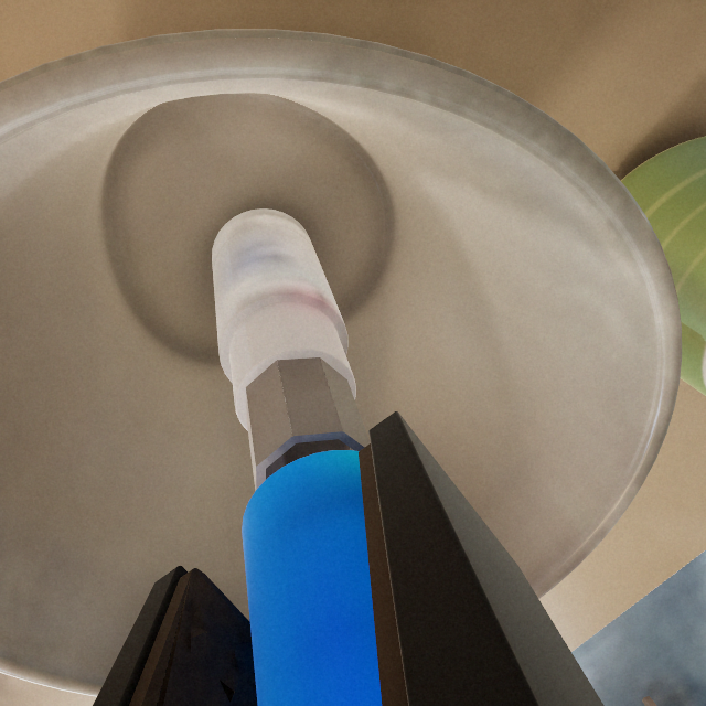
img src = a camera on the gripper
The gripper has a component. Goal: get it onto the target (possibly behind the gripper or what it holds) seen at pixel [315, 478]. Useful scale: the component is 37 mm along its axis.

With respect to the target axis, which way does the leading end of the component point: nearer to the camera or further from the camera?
Further

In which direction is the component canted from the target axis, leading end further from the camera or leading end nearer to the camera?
Further

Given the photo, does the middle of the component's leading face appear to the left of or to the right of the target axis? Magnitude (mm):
0.5 mm right

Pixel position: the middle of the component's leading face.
[328, 517]

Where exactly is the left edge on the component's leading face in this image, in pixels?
[244, 541]

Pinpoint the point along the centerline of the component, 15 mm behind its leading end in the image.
[352, 607]

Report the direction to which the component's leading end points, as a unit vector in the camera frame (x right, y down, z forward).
[-0.22, -0.48, 0.85]

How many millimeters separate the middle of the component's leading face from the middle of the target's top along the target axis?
7.9 mm

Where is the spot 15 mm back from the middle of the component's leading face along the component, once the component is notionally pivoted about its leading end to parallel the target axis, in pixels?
[352, 613]

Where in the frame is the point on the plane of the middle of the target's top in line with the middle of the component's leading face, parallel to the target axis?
[319, 477]

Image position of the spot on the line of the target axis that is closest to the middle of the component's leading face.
[325, 518]

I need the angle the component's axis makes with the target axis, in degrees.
4.1
